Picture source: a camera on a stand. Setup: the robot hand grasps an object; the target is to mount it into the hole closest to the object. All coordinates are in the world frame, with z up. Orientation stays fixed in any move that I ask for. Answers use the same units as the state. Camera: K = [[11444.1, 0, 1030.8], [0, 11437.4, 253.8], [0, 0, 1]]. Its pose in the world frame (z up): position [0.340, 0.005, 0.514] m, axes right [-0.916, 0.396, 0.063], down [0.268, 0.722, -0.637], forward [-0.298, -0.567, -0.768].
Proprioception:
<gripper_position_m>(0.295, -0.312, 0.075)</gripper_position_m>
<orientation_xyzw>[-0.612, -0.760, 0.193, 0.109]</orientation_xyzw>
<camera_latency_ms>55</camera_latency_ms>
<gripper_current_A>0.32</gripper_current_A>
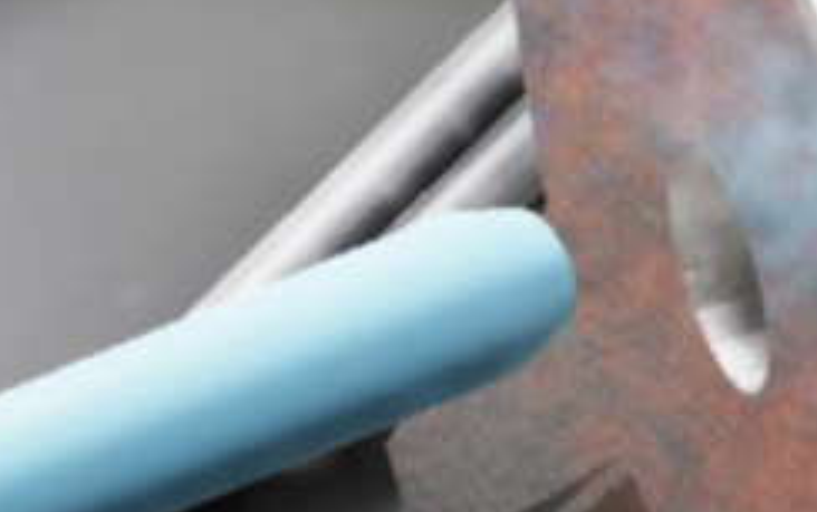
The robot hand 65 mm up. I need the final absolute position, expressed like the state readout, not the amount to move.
(0.295, -0.312, 0.140)
